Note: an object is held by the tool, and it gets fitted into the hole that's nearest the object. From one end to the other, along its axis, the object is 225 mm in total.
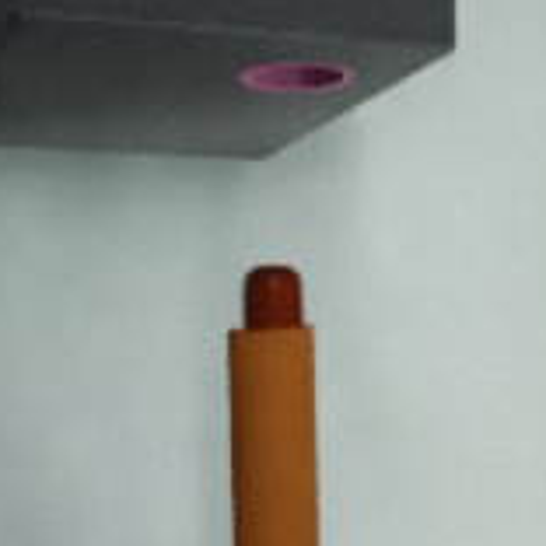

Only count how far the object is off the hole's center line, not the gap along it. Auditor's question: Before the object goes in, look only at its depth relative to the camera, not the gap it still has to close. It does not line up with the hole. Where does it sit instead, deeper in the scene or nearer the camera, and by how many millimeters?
Nearer the camera, 4 mm
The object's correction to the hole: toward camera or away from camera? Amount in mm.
Away from camera, 4 mm.
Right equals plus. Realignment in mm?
3 mm
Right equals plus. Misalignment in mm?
-3 mm
